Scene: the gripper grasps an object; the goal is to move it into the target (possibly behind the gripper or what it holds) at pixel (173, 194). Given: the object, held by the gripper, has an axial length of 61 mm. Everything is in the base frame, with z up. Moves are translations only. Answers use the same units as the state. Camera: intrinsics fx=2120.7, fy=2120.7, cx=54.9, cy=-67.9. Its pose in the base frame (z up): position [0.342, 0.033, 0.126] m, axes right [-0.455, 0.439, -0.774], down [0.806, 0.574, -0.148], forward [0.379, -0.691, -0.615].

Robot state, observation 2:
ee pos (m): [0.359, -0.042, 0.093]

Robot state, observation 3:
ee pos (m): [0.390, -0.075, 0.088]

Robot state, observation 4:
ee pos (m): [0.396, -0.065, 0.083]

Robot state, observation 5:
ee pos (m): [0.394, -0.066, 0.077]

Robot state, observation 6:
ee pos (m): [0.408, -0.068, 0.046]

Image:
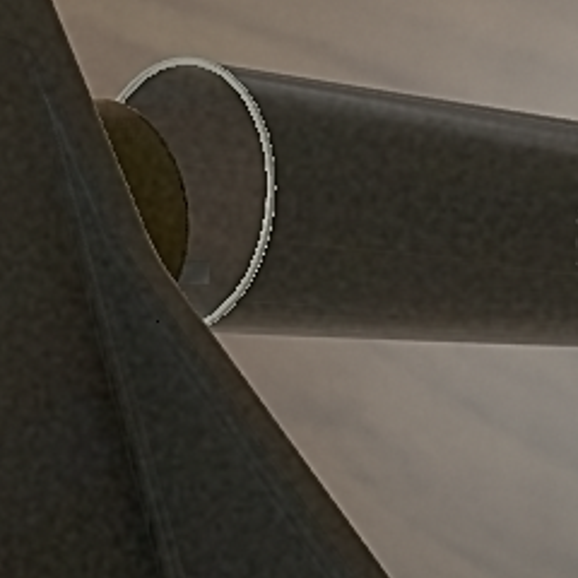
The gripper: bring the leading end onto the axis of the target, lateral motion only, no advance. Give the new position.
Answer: [0.405, -0.067, 0.046]
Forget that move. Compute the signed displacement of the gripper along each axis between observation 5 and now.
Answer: [0.014, -0.002, -0.031]
